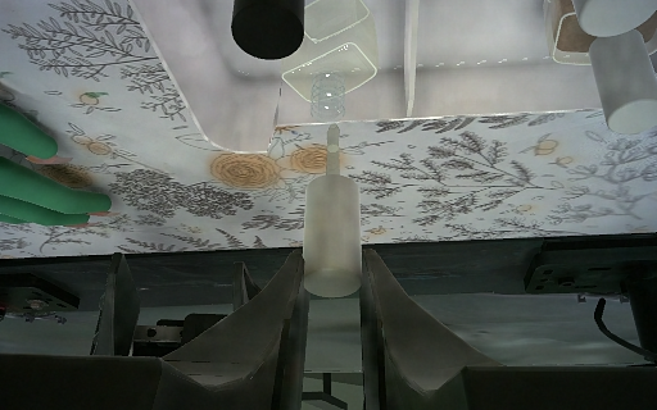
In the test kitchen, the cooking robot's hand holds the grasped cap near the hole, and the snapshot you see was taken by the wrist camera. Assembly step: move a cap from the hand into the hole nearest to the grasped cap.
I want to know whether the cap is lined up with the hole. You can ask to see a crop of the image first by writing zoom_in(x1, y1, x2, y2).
zoom_in(270, 70, 420, 220)
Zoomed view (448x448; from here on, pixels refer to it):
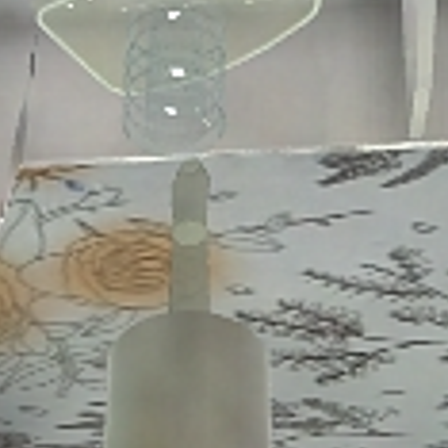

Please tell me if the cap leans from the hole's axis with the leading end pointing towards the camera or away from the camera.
away

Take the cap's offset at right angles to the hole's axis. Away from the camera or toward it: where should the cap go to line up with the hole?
Away from it

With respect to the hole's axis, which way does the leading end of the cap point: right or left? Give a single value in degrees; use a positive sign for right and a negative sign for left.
0

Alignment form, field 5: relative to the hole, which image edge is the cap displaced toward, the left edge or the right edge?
Right edge

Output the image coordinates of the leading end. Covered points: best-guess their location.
[190, 164]

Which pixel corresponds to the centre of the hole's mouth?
[173, 131]

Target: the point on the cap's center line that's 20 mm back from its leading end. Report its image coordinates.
[189, 306]

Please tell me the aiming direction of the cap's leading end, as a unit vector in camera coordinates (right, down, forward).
[0.01, -0.79, 0.61]

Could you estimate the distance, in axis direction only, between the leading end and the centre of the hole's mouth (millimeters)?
6.1

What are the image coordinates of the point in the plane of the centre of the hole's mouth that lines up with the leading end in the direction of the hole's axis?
[191, 119]

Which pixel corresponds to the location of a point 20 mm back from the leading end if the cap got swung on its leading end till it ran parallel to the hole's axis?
[186, 325]
